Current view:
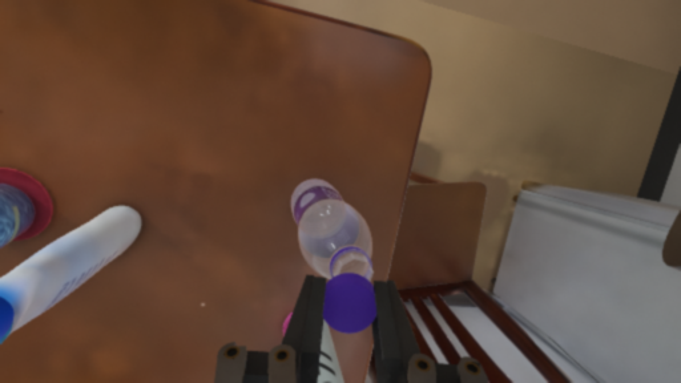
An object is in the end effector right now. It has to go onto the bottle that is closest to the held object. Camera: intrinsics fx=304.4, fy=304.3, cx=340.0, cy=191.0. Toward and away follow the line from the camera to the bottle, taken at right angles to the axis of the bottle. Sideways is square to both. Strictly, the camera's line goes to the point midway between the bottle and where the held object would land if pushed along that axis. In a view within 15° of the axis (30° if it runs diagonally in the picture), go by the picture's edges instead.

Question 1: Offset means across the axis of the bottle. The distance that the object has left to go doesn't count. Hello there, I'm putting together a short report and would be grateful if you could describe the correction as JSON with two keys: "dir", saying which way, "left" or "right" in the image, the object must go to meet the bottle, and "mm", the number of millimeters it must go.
{"dir": "right", "mm": 9.8}

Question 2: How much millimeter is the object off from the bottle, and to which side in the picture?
9.8 mm to the left

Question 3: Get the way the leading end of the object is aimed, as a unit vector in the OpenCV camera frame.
[0.02, -0.21, 0.98]

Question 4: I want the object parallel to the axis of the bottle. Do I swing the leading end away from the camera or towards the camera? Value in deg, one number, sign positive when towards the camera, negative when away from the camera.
6

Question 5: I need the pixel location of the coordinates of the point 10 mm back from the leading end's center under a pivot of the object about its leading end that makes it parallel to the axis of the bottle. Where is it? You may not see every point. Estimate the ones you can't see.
[353, 307]

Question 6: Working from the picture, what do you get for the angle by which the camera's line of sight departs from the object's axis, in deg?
31 degrees

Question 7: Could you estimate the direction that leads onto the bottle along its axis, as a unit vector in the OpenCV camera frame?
[-0.21, -0.21, 0.96]

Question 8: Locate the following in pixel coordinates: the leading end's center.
[348, 297]

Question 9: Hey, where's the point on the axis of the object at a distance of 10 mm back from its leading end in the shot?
[349, 307]

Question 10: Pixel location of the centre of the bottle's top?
[355, 275]

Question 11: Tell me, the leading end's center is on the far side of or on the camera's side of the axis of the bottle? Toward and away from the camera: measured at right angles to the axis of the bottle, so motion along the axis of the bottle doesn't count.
camera's side

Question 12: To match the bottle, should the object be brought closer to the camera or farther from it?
Farther

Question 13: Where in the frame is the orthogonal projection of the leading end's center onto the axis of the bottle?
[367, 298]

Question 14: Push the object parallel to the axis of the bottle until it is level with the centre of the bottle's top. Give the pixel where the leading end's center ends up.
[338, 274]

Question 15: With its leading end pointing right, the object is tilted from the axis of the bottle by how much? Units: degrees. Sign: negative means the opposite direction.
12

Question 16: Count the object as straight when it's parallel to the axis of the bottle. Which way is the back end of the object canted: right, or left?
It's canted left.
